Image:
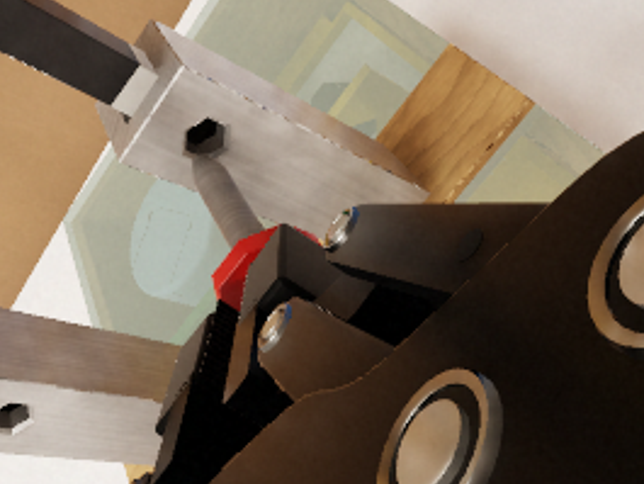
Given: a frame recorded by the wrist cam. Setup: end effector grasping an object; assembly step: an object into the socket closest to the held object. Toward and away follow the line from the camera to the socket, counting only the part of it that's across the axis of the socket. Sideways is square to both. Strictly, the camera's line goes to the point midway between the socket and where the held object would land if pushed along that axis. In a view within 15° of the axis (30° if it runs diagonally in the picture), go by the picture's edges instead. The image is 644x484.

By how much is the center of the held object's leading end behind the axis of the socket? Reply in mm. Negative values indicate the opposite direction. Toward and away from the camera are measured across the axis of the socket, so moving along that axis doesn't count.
1.6
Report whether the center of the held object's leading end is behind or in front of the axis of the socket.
Behind
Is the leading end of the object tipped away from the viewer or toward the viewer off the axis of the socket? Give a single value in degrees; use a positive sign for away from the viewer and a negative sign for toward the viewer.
-4
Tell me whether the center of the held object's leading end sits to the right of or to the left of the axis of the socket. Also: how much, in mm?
2.7 mm left
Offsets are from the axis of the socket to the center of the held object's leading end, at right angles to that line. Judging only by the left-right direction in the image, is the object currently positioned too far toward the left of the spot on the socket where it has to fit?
Yes
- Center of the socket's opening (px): (206, 140)
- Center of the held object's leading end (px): (200, 160)
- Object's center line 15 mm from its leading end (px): (233, 215)
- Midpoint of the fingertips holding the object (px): (285, 293)
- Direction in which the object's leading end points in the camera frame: [-0.41, -0.56, 0.72]
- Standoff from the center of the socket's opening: 1.9 mm
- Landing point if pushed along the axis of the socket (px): (197, 154)
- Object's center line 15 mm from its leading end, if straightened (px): (230, 212)
